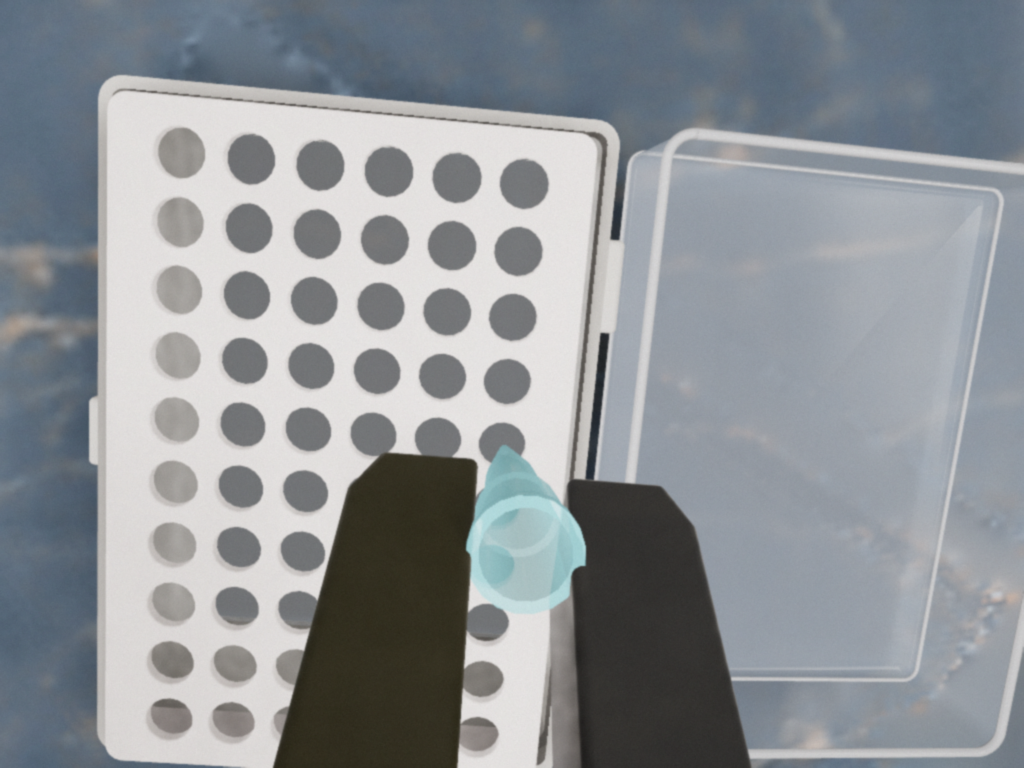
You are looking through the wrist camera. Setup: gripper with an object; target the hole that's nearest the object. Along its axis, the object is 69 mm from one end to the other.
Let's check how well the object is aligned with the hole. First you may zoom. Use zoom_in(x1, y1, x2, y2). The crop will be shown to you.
zoom_in(420, 400, 560, 540)
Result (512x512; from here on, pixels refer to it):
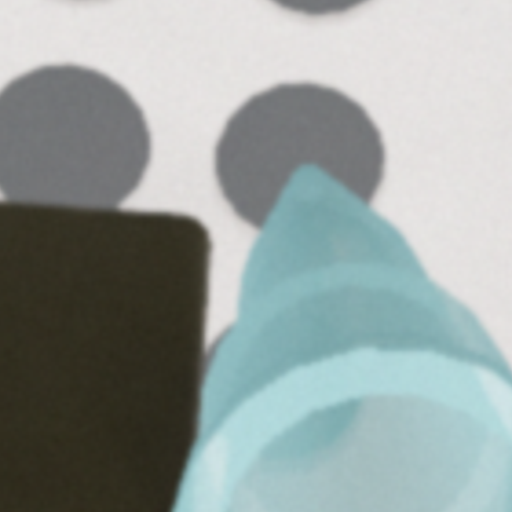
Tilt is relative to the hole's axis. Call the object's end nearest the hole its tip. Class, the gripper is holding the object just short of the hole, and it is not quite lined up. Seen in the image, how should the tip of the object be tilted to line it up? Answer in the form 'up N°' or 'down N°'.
up 8°
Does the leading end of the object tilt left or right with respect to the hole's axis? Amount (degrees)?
0 degrees
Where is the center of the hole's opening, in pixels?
(300, 168)
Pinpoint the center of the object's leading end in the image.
(309, 182)
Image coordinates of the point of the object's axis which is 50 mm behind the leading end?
(353, 390)
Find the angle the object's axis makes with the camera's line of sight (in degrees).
7 degrees
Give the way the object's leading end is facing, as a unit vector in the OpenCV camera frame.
[-0.03, -0.04, 1.00]
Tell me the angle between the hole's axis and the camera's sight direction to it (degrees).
14 degrees
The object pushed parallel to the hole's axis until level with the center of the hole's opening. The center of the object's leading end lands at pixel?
(307, 165)
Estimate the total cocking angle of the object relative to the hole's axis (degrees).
8 degrees
